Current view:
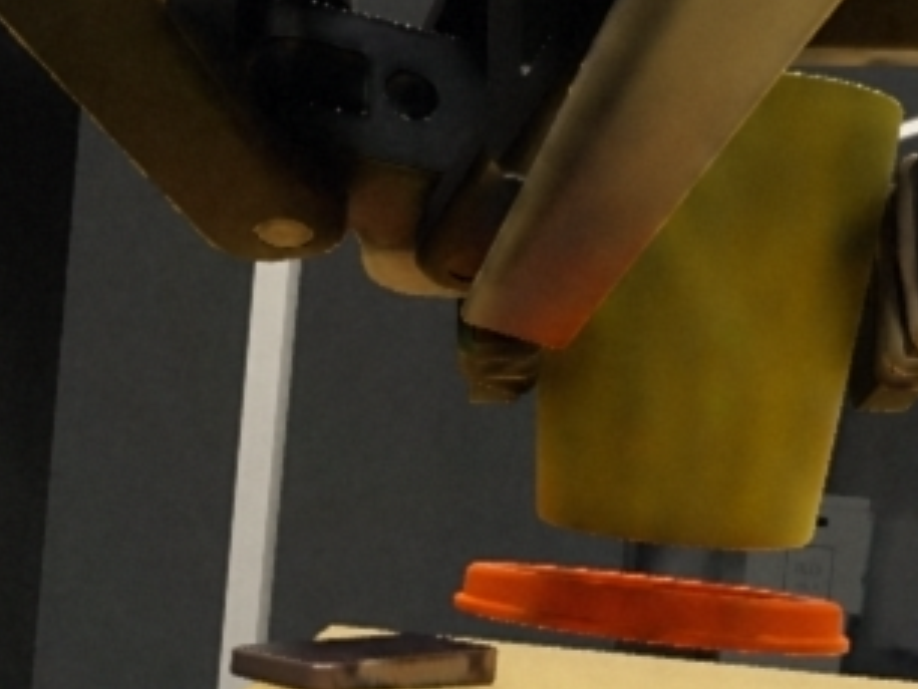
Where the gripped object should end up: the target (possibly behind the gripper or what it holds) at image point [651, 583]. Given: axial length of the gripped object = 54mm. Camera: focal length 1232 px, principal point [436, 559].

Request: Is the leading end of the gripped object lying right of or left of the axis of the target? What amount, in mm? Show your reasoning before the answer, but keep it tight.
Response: Lower end at [671, 529], target at [651, 583]
Gap along the axis ≈ 7.5 mm
Pushed straight in, it lands at [665, 584]
Its miss has a component of 14.4 px right
Scale that way ≈ 7.56 px/mm
Offset = 14.4 / 7.56 = 1.9 mm
=> 1.9 mm right

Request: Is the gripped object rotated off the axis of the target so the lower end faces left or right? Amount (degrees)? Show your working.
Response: Lower end at [671, 529]
30 mm back along its center line: [695, 301]
If it were straight, that would be at [694, 304]
The difference has a component of 1.0 px right
At about 7.73 px/mm, that's 1.0 / 7.73 = 0.1 mm
Its top leans asin(0.1 / 30) = 0° that way
=> 0°

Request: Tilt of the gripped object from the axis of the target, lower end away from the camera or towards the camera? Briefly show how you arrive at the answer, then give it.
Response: If it were straight, the gripped object would be seen about 91° from end-on
It's seen about 84° from end-on
Its top leans 91 - 84 = 7° towards the camera, so its lower end points away from the camera
=> away
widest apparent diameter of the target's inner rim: 296 px
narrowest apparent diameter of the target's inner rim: 11 px
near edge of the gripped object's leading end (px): [670, 546]
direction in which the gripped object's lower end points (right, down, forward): [-0.08, 0.99, 0.15]
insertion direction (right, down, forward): [-0.09, 0.99, 0.03]
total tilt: 7°
